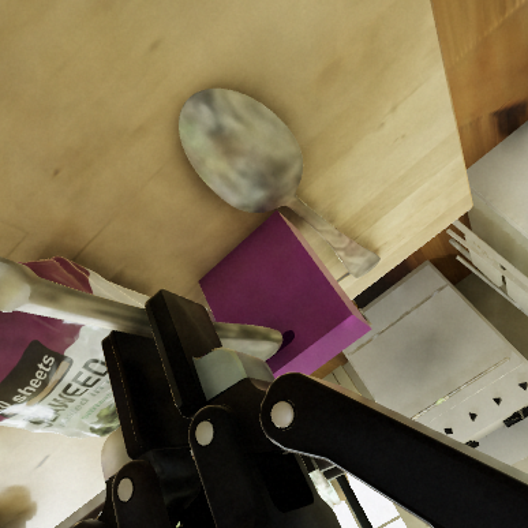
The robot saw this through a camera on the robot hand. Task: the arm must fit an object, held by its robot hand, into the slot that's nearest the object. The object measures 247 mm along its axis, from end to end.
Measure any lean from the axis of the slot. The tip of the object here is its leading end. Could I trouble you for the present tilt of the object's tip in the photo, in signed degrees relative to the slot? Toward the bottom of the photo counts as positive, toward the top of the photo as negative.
-3°
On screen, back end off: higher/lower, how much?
Lower, 3°
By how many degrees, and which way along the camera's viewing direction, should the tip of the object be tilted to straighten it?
3° toward the camera
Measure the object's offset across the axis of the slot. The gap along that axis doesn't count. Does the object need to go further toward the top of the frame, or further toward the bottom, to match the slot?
Further toward the top
